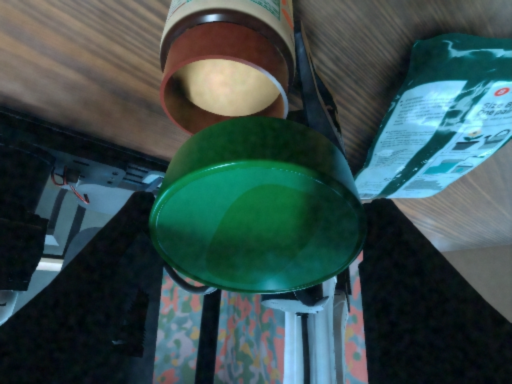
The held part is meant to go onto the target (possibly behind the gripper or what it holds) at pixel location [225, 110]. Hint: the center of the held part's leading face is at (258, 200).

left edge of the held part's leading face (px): (166, 192)
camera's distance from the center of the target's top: 12.7 cm
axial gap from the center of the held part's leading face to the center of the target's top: 47.9 mm
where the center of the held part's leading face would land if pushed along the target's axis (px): (261, 99)

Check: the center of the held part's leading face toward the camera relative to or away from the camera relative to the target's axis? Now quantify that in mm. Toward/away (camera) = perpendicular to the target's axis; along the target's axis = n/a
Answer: toward, 8.8 mm

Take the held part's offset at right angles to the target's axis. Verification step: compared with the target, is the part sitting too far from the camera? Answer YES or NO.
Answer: NO

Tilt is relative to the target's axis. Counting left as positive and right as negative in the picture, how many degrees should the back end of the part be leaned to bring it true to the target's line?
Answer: -2°

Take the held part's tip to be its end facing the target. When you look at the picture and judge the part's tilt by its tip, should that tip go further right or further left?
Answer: The tip should go further left.

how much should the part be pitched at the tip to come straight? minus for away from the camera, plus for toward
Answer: +24°

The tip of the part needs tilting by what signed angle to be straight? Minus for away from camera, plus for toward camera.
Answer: +24°
